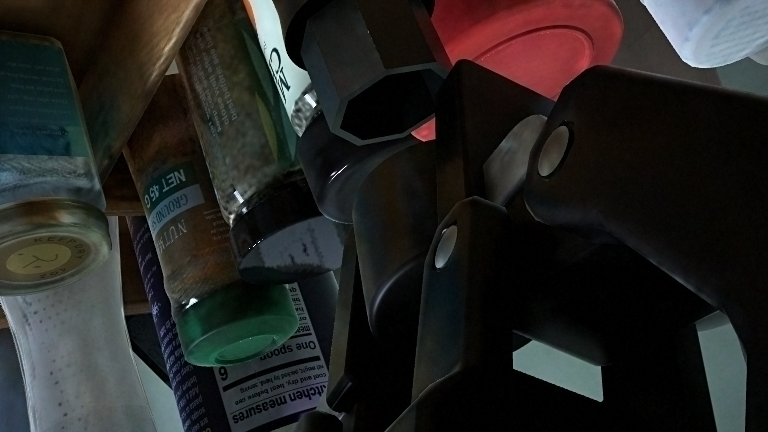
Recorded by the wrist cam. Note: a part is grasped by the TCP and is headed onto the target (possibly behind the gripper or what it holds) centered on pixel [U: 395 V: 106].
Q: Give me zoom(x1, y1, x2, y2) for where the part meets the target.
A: zoom(210, 40, 510, 340)
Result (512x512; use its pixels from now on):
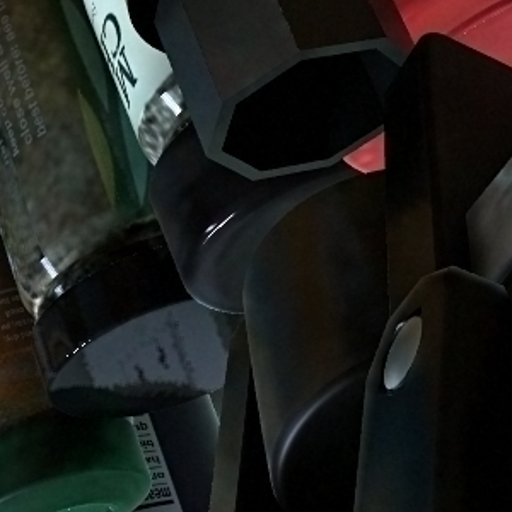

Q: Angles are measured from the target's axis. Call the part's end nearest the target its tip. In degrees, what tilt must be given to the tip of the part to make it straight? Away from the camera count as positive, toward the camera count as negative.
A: -22°

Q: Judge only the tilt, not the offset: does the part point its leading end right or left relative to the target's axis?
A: Right

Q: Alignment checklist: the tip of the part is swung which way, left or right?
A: right
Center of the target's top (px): (315, 113)
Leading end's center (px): (390, 282)
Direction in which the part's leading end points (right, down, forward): [-0.16, -0.69, 0.71]
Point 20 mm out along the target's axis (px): (396, 298)
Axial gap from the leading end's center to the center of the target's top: 18 mm
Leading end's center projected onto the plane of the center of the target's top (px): (317, 113)
